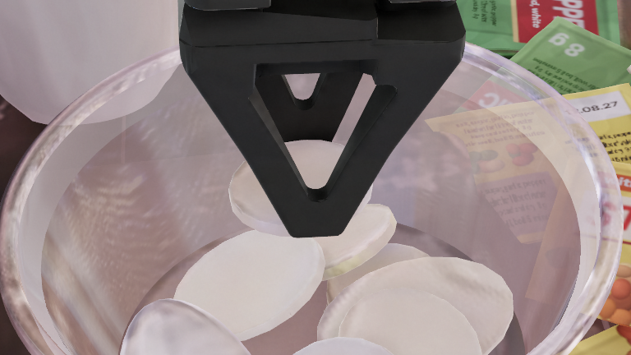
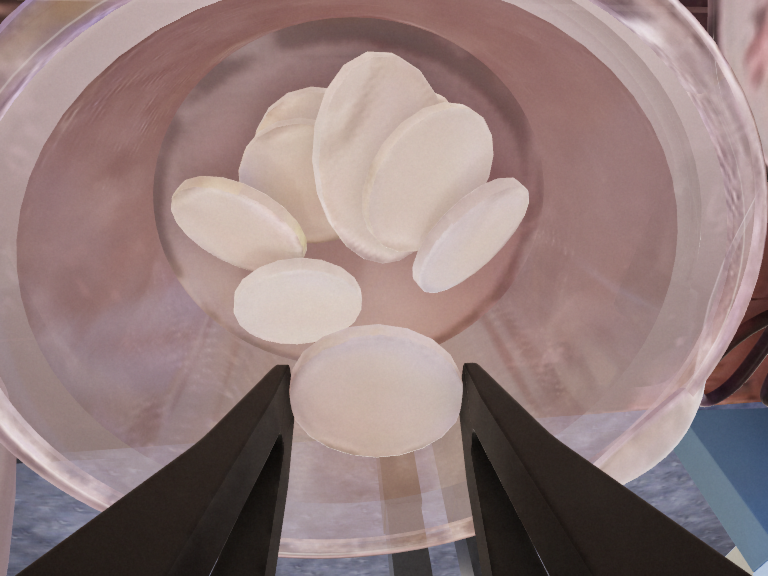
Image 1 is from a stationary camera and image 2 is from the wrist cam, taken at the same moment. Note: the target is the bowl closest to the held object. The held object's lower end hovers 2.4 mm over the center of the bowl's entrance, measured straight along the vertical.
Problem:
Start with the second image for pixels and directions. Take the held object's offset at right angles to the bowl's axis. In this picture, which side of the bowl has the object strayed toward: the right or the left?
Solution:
It has strayed toward the right.
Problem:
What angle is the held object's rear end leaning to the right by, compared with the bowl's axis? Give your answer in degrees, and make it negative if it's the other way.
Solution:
-3
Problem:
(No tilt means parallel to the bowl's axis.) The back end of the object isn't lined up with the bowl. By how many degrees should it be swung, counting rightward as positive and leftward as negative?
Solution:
+3°
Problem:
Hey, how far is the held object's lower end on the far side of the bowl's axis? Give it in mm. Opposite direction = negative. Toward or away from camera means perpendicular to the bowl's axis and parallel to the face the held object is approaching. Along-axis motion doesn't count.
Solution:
1.5
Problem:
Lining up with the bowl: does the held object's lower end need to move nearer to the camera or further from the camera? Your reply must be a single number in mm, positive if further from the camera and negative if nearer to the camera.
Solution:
-1.5
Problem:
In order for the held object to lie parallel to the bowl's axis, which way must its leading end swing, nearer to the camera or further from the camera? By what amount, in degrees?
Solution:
0 deg
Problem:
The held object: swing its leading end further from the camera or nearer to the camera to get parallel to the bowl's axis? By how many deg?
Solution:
0 deg
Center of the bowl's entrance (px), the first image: [306, 197]
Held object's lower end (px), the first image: [301, 193]
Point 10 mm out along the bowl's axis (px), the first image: [304, 171]
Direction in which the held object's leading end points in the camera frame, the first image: [0.06, 0.79, 0.61]
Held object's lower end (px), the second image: [376, 388]
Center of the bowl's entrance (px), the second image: [372, 376]
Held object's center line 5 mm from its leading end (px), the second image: [377, 405]
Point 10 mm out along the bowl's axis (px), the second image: [376, 410]
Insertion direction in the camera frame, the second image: [-0.10, -0.60, 0.79]
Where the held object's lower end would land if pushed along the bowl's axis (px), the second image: [375, 380]
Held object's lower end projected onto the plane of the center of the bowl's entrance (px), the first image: [302, 200]
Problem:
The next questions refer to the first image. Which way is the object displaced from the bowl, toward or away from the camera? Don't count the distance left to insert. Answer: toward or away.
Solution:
toward
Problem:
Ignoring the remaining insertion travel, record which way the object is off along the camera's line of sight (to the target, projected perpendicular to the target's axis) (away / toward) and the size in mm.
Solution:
Toward, 0.8 mm
